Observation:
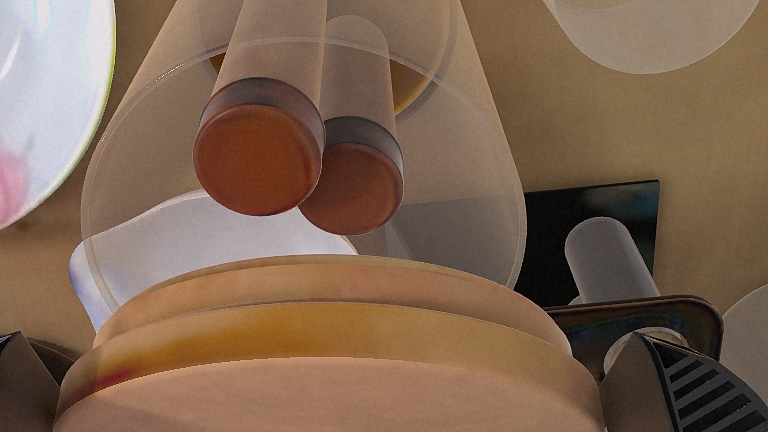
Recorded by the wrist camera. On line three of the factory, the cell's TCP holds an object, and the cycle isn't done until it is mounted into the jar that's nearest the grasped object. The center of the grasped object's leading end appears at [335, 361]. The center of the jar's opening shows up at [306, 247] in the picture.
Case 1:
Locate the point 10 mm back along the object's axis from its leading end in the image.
[334, 409]
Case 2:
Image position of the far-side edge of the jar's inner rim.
[300, 405]
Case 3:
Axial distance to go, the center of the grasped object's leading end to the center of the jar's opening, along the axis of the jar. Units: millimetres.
27.0 mm
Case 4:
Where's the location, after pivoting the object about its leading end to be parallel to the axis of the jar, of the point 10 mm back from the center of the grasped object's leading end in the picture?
[334, 396]
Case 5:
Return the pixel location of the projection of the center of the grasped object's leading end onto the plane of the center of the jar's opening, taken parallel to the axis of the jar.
[337, 282]
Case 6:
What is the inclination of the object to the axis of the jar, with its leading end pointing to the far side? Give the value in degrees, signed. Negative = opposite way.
-27
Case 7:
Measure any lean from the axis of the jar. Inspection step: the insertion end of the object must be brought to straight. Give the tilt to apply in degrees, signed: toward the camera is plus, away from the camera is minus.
-27°
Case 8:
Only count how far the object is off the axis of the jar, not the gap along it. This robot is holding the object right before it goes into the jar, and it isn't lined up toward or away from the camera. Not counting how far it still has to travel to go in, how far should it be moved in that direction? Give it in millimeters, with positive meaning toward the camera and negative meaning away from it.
+9.2 mm
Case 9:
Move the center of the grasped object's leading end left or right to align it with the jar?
left
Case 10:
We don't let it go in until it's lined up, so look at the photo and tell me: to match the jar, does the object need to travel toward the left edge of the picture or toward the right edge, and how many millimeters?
Toward the left edge, 7.4 mm
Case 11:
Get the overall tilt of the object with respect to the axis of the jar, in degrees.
27
